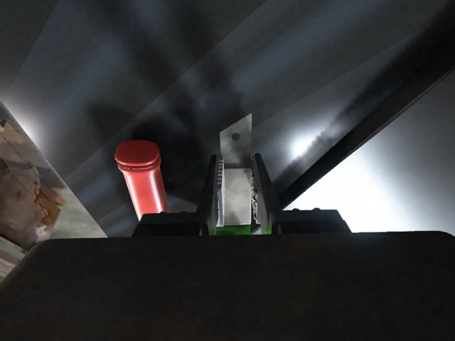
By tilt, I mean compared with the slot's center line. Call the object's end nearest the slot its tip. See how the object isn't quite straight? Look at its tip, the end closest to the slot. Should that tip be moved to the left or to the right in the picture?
Left
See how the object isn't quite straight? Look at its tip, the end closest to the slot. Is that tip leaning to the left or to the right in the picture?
Right
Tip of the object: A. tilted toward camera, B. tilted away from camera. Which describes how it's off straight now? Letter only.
A
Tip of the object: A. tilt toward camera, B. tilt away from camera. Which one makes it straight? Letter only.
B
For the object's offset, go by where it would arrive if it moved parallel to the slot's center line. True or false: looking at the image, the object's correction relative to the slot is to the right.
False
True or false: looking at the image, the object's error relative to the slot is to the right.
True
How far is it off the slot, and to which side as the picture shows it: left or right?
8.0 mm to the right
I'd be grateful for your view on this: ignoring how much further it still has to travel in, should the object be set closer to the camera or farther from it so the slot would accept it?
closer
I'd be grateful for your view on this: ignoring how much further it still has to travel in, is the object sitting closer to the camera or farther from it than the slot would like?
farther
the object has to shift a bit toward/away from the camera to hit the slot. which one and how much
toward, 6.4 mm
